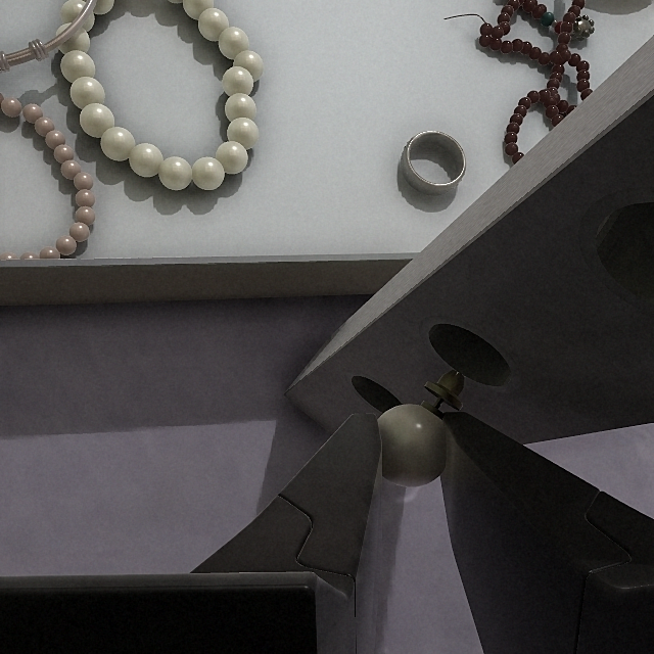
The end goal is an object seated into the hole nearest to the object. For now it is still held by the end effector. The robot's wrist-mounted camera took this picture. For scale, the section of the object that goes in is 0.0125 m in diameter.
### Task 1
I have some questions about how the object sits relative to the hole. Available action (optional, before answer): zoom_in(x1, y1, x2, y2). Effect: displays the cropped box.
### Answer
zoom_in(320, 260, 590, 530)
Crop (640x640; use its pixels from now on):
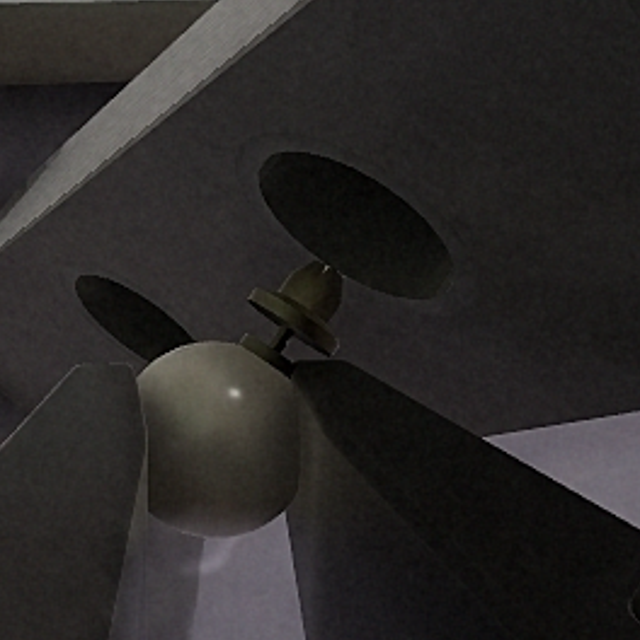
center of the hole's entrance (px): [353, 227]
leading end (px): [330, 267]
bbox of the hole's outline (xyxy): [258, 152, 454, 299]
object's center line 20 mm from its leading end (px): [162, 513]
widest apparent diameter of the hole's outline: 225 px
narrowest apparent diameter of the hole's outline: 97 px
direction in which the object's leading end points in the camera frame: [0.57, -0.81, 0.08]
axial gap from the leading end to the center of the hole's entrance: 3 mm
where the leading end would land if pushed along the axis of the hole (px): [357, 229]
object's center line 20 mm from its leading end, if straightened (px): [166, 505]
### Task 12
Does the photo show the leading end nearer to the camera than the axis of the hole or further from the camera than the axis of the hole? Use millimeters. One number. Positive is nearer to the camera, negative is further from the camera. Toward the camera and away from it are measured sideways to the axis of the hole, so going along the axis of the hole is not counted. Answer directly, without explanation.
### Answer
0
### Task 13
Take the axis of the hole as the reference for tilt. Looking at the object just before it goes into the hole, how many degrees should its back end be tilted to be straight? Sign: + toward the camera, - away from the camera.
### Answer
+16.8°
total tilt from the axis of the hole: 16.8 degrees
